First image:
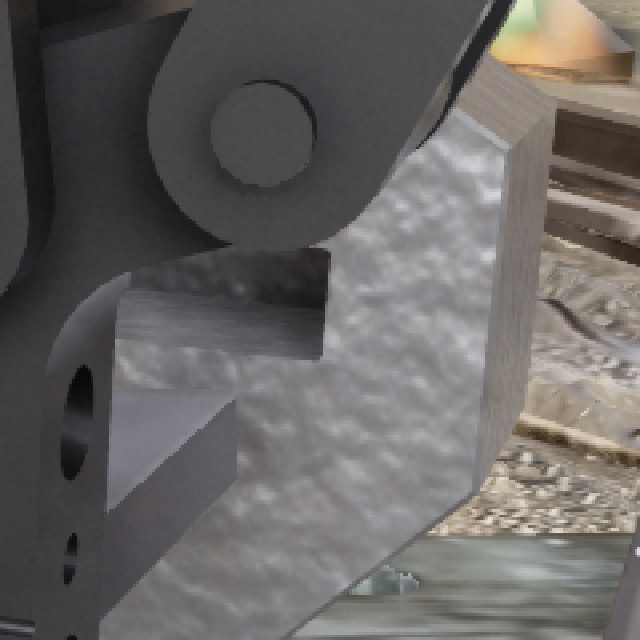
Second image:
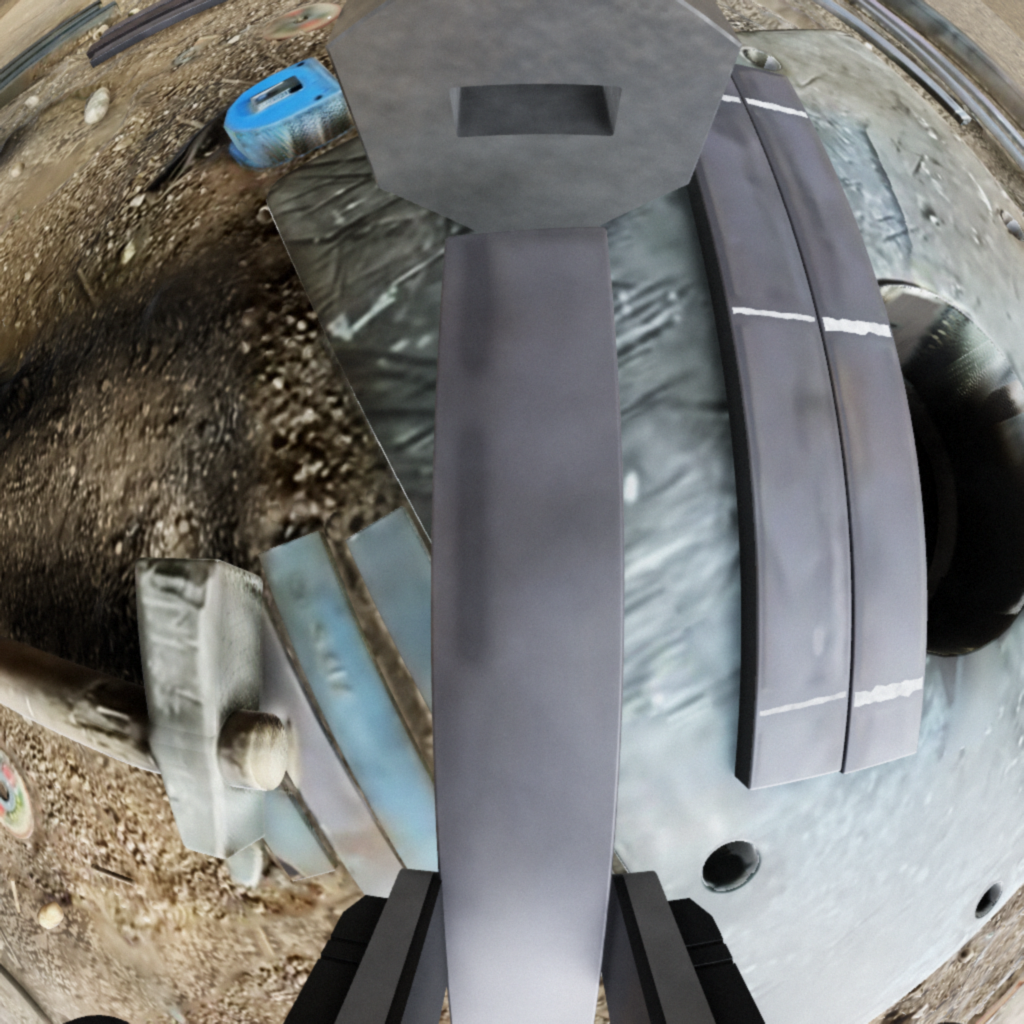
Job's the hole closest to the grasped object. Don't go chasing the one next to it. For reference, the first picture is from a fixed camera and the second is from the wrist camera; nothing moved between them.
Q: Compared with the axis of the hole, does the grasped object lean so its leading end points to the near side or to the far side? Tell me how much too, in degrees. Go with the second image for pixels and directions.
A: 0°

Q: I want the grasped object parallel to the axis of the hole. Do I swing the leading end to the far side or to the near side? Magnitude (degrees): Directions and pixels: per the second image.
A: 0°
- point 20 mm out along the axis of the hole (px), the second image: [541, 190]
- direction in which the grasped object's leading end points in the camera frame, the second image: [0.00, -0.99, 0.11]

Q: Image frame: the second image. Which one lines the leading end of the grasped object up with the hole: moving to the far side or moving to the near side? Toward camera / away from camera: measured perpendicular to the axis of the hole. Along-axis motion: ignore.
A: near side

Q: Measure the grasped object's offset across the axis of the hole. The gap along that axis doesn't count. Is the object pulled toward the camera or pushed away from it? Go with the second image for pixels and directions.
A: pushed
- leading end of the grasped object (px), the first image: [113, 432]

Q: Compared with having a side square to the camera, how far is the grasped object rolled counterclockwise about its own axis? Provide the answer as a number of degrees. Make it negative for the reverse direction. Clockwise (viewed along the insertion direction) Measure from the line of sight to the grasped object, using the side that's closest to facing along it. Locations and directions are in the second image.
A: 5
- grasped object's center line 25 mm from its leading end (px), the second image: [528, 388]

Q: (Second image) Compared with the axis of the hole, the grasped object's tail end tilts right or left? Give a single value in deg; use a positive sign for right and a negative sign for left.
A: -1

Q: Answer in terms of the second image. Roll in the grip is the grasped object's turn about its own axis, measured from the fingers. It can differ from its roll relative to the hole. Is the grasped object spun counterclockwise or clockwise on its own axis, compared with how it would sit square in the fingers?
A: counterclockwise
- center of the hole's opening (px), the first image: [195, 291]

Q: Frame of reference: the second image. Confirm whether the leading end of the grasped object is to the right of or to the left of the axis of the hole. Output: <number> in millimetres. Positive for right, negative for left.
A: -2.6

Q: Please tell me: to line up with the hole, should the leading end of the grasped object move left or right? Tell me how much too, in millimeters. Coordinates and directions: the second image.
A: 2.6 mm right
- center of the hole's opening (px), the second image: [535, 110]
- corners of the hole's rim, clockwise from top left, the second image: [448, 88], [622, 86], [613, 136], [456, 137]
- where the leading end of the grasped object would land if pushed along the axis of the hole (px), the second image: [523, 151]
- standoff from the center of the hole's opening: 22.7 mm
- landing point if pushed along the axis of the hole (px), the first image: [167, 385]
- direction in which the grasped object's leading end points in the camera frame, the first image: [0.26, -0.23, 0.94]
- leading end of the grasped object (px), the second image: [527, 244]
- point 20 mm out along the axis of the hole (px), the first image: [149, 326]

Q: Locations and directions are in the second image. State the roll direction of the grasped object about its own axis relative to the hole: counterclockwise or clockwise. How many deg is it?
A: 6° counterclockwise

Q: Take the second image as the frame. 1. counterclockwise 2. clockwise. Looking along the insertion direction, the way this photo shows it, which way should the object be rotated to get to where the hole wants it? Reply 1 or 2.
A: 2

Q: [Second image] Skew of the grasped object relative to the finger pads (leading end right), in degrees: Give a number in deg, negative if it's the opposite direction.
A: 0

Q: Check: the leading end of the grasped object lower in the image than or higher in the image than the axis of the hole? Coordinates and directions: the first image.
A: lower

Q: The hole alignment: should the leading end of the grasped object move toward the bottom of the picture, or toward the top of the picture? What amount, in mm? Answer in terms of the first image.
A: 9.9 mm up
